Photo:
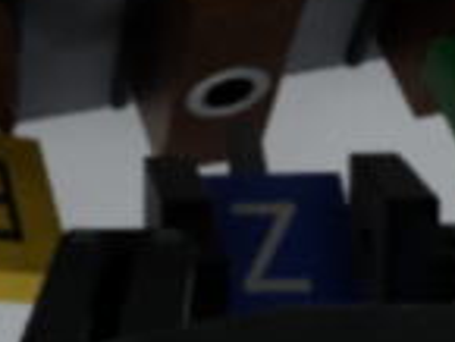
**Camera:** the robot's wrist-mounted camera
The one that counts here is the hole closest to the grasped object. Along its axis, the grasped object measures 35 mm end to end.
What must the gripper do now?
Tilt the grasped object's rear end 9° right and 4° away from the camera, pivoting on its leading end. Move the grasped object 2.1 mm toward the camera. Then slide it straight in.
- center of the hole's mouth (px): (228, 92)
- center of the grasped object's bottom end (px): (239, 125)
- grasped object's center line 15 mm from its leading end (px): (255, 210)
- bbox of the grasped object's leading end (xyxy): [223, 116, 255, 133]
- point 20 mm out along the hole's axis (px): (271, 204)
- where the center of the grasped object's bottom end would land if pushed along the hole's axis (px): (229, 98)
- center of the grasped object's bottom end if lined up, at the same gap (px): (238, 119)
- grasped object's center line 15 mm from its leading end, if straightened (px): (272, 210)
